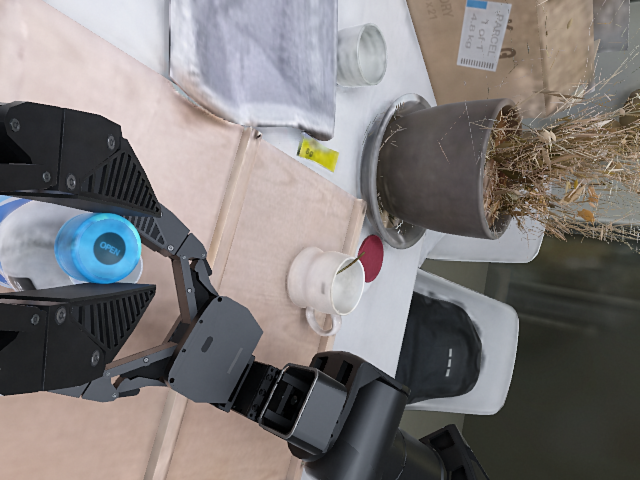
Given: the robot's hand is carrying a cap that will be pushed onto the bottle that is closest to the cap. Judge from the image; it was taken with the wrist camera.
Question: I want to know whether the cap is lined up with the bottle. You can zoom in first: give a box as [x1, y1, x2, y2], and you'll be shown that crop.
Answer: [0, 120, 220, 340]
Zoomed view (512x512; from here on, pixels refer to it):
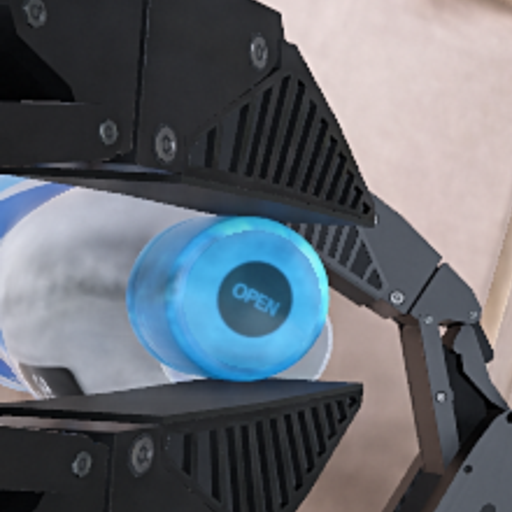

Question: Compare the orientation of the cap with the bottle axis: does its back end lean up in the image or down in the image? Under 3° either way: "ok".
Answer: Up

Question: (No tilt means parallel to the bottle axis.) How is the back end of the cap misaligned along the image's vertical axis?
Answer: Tilted up

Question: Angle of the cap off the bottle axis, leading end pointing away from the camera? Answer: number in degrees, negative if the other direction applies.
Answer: 3.0

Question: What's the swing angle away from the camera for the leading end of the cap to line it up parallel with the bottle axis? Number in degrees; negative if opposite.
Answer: -3.0

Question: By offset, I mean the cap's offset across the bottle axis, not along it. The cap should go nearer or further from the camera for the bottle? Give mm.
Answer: Further, 19.1 mm.

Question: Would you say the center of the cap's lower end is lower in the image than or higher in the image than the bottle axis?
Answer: Higher

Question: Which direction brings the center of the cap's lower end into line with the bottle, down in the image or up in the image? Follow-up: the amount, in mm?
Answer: 5.5 mm down

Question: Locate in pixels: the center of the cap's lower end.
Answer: (212, 296)

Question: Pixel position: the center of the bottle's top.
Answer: (278, 345)

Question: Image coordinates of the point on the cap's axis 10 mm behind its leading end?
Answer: (237, 297)

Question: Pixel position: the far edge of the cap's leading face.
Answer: (285, 318)

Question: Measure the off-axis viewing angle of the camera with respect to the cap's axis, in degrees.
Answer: 24.9

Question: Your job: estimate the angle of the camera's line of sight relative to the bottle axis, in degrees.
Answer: 30.8

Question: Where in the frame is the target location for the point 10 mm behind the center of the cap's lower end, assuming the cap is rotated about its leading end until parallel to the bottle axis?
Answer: (238, 303)

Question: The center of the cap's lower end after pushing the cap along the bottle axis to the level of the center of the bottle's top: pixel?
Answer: (201, 293)
